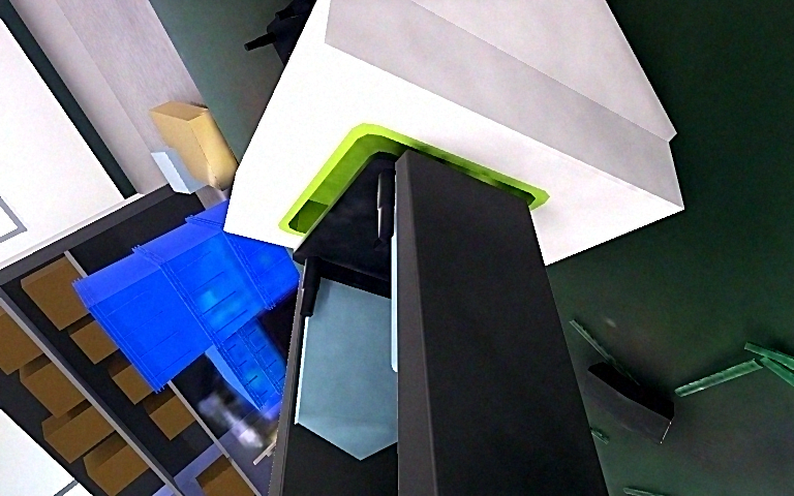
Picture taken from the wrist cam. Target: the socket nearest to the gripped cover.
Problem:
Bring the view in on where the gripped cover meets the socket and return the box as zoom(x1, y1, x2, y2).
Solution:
zoom(170, 10, 630, 470)
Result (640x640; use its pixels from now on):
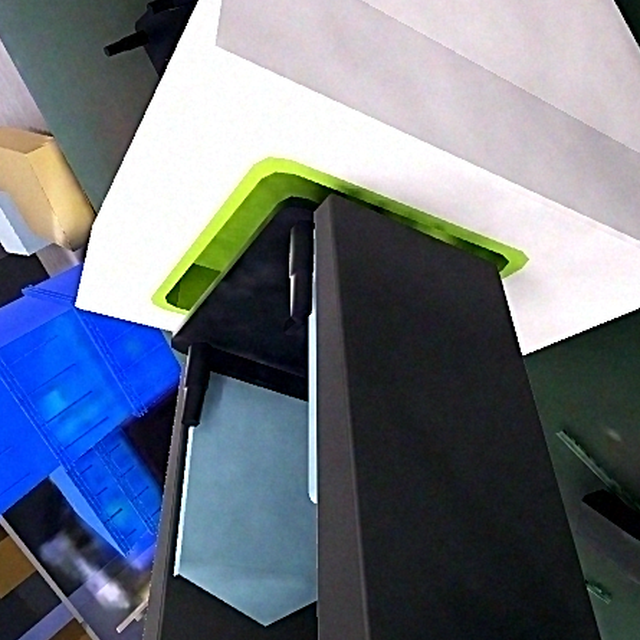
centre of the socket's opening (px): (323, 284)
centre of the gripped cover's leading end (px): (322, 313)
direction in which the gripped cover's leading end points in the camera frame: [0.03, -0.83, 0.56]
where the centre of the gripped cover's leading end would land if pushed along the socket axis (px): (324, 283)

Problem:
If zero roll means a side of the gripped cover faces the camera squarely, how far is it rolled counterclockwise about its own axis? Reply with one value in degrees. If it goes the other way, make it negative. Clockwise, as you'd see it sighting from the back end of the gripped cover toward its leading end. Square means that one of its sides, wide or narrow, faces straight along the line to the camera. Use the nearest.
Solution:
-32

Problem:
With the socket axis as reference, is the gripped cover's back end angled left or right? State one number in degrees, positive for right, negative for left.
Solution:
1

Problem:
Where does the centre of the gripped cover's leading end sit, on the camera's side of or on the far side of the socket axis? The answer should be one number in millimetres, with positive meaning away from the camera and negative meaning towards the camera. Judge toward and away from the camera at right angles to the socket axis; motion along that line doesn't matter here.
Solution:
0

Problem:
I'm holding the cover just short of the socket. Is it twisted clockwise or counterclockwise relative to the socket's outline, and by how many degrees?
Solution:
Clockwise, 2 degrees.

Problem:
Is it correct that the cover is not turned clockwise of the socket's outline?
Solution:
No

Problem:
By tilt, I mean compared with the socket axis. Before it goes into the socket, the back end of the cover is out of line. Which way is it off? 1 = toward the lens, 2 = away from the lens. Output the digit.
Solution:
1

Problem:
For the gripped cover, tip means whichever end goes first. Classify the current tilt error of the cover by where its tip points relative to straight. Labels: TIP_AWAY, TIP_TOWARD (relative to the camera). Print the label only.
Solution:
TIP_AWAY
